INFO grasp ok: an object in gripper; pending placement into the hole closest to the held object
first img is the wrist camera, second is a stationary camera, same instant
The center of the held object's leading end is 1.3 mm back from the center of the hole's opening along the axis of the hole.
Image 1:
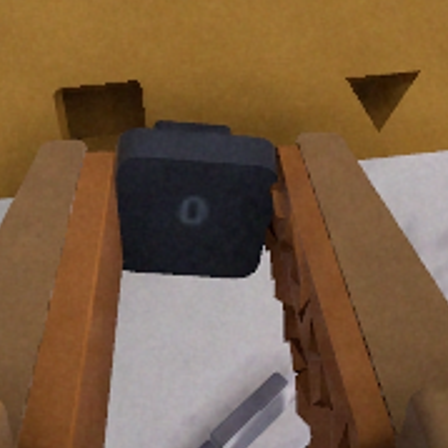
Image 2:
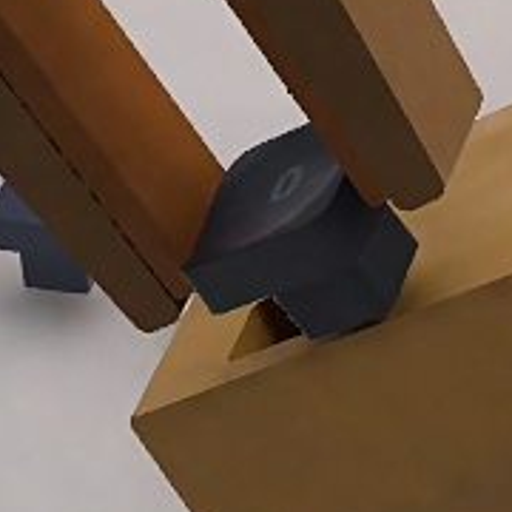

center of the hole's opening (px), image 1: (102, 124)
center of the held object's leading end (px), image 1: (188, 155)
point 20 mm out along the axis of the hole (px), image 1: (98, 226)
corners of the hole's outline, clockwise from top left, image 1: (52, 89), (140, 79), (149, 157), (66, 166)
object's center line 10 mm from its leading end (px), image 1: (191, 212)
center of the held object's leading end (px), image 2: (363, 291)
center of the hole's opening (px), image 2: (287, 314)
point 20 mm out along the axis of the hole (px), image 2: (159, 112)
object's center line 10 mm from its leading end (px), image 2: (288, 198)
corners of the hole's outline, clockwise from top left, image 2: (254, 303), (348, 265), (323, 326), (225, 364)
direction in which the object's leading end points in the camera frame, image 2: [0.59, 0.64, 0.49]
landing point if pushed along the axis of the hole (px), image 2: (371, 304)
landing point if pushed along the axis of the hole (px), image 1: (187, 149)

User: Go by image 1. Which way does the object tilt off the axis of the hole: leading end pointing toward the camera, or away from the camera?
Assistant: toward

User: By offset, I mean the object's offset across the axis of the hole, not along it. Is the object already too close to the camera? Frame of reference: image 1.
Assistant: No

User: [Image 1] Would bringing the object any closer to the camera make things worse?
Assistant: No

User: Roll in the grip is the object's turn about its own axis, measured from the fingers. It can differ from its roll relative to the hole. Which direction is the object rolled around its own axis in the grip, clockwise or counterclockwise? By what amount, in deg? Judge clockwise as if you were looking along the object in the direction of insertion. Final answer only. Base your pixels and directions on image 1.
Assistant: clockwise, 7°

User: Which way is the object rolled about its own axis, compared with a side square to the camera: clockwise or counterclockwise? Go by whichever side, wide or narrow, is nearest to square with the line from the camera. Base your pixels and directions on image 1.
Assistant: clockwise

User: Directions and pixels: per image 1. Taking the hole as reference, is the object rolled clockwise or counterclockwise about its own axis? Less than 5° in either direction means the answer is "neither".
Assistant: clockwise

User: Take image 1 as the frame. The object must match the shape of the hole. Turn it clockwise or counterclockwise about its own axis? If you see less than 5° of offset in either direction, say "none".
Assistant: counterclockwise

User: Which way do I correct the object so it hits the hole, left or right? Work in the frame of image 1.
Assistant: left
